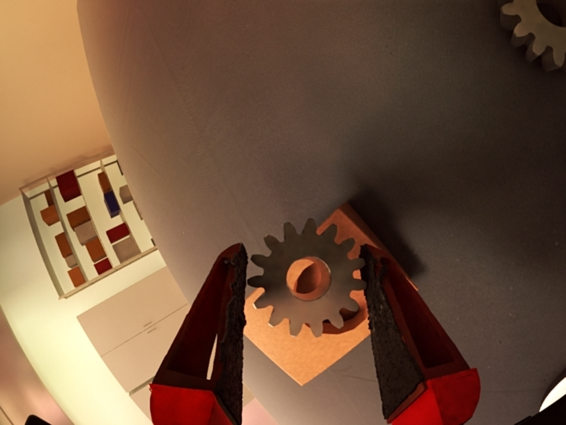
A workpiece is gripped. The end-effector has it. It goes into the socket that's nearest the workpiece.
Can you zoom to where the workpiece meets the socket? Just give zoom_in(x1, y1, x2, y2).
zoom_in(220, 130, 480, 390)
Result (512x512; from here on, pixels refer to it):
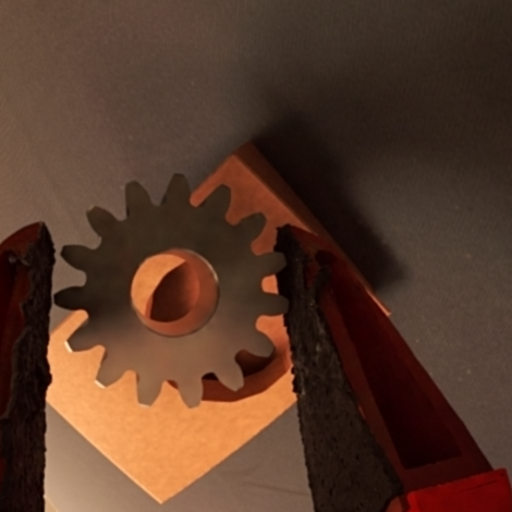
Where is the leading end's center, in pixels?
(165, 288)
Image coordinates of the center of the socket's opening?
(223, 330)
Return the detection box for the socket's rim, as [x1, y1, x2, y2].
[142, 251, 302, 402]
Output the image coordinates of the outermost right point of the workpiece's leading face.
(257, 304)
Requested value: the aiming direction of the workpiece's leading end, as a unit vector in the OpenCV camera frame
[0.01, 0.21, 0.98]
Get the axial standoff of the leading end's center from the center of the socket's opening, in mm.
21.7 mm
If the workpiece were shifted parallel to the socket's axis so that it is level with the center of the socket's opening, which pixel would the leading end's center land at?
(174, 268)
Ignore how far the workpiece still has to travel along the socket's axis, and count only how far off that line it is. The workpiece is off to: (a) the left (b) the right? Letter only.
a
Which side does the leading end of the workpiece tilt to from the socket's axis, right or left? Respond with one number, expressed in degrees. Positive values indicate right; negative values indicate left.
-8
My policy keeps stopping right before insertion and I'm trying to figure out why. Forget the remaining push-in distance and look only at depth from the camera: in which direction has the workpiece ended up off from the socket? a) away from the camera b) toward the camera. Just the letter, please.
b
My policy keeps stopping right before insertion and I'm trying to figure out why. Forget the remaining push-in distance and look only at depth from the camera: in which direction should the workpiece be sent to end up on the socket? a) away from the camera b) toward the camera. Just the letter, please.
a
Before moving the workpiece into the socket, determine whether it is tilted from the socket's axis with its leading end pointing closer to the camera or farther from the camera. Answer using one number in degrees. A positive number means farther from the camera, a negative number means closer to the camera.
14
